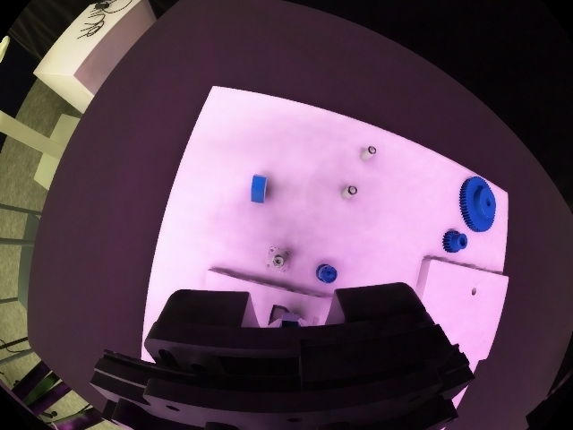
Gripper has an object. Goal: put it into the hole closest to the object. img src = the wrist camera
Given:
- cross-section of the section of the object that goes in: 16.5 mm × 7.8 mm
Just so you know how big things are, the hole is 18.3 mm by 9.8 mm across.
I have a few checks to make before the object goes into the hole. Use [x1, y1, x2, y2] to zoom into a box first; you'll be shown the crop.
[250, 250, 350, 350]
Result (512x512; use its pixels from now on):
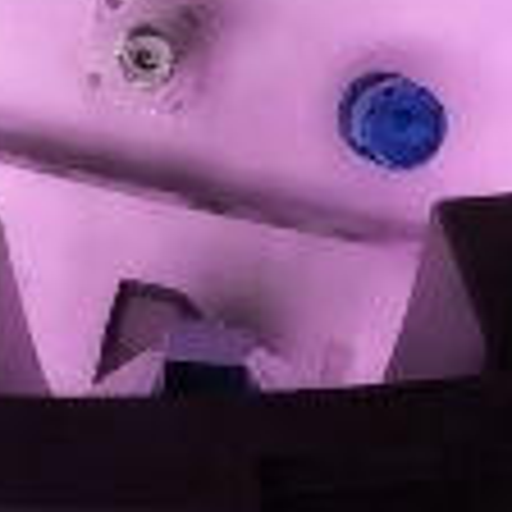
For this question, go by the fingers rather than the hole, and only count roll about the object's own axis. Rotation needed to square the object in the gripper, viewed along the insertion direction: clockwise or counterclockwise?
Counterclockwise
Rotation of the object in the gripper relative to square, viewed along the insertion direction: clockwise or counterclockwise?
Clockwise
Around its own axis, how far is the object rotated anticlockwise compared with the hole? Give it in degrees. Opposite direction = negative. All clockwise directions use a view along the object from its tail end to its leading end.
9
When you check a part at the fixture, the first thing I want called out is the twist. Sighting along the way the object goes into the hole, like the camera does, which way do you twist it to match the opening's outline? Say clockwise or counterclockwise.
clockwise
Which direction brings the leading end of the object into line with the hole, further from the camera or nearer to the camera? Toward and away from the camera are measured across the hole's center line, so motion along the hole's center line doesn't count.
nearer
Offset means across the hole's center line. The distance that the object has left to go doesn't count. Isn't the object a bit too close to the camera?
No
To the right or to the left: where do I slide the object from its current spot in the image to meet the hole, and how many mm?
To the left, 7 mm
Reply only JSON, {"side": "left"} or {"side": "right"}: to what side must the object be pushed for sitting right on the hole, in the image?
{"side": "left"}
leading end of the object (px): (201, 370)
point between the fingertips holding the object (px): (198, 374)
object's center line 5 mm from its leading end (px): (201, 381)
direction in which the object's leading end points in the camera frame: [-0.01, 0.12, 0.99]
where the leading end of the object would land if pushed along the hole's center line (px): (200, 367)
